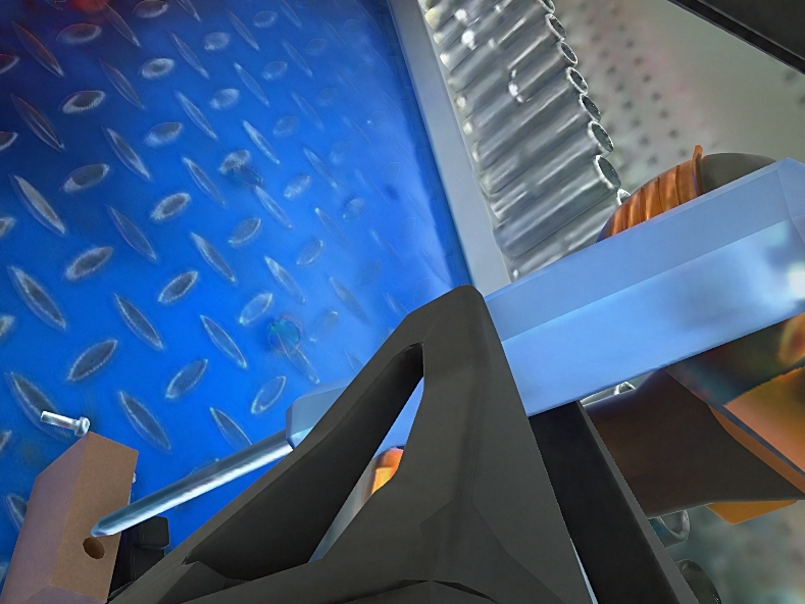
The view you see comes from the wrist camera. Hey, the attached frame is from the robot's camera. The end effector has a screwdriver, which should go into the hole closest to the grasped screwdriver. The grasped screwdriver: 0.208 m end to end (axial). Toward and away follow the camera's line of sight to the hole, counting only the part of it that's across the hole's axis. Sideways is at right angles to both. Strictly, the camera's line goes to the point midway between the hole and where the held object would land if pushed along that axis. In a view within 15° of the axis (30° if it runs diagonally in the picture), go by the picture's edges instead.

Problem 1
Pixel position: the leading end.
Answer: (93, 532)
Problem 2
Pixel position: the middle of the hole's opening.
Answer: (93, 548)
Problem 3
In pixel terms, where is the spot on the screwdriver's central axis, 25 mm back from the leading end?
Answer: (140, 513)
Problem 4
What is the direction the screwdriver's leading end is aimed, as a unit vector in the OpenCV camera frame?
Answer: [-0.66, 0.36, 0.66]
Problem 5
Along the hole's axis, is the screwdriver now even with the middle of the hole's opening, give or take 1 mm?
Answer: no
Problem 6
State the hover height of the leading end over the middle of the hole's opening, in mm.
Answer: 6
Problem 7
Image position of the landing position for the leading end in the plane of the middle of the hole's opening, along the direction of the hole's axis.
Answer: (83, 539)
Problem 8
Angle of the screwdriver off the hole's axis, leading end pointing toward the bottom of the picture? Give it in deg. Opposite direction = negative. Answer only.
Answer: -6
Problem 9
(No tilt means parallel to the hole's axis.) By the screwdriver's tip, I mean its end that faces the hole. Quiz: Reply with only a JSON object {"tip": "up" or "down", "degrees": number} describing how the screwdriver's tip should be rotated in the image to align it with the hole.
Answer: {"tip": "down", "degrees": 6}
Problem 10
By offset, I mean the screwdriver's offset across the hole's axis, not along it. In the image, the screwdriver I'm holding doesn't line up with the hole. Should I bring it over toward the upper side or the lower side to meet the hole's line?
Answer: lower
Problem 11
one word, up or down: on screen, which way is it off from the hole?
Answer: up
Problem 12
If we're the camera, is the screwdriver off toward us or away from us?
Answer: toward us
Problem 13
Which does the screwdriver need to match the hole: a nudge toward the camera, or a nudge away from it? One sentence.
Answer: It needs a nudge away from the camera.
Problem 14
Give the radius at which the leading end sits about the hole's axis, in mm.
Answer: 4
